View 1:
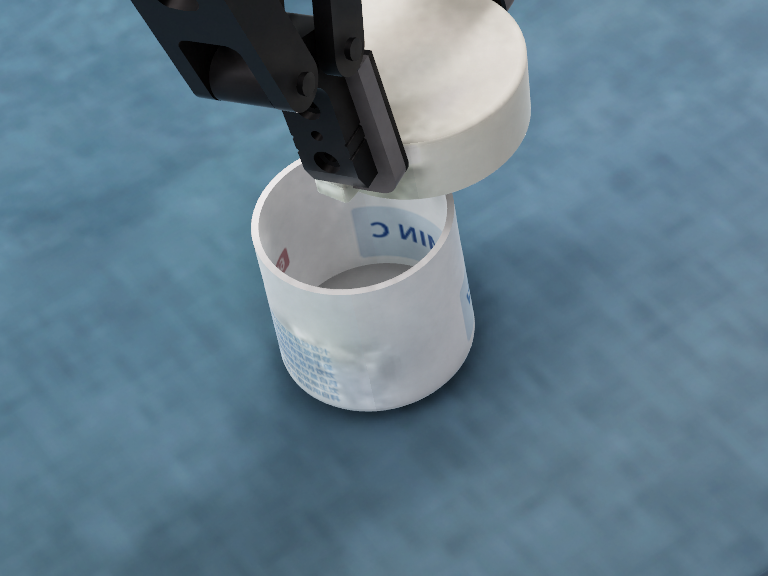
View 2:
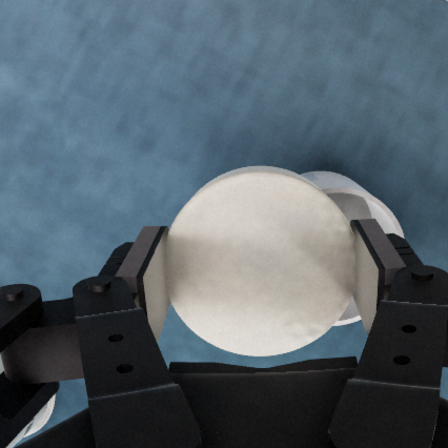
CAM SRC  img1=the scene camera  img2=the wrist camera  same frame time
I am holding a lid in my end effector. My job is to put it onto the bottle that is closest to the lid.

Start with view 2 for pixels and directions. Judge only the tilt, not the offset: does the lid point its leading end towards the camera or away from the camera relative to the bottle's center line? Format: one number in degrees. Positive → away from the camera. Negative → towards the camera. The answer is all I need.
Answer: -1
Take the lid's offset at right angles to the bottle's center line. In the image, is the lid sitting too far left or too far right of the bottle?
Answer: Left
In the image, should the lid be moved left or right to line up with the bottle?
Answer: Right
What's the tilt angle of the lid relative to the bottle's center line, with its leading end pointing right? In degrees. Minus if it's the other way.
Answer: 1
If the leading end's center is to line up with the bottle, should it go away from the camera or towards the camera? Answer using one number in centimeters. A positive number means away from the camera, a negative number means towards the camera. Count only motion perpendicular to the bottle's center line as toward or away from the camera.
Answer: 1.4
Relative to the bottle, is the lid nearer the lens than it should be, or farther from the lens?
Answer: Nearer
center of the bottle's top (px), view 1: [352, 216]
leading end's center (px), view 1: [419, 119]
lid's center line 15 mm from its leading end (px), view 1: [411, 73]
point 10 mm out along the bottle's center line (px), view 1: [346, 187]
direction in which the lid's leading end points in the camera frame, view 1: [0.14, 0.66, 0.74]
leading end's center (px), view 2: [260, 250]
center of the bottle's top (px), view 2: [336, 259]
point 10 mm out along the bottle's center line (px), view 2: [341, 267]
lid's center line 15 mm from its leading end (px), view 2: [260, 265]
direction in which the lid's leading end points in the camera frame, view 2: [0.03, -0.03, 1.00]
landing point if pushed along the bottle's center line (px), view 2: [259, 242]
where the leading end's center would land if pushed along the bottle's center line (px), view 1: [424, 149]
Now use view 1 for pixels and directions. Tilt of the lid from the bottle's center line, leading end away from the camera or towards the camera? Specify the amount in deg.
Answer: towards, 1°
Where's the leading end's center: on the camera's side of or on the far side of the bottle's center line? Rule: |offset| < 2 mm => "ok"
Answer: far side
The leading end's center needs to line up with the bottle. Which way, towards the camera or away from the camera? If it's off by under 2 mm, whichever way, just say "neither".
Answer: towards
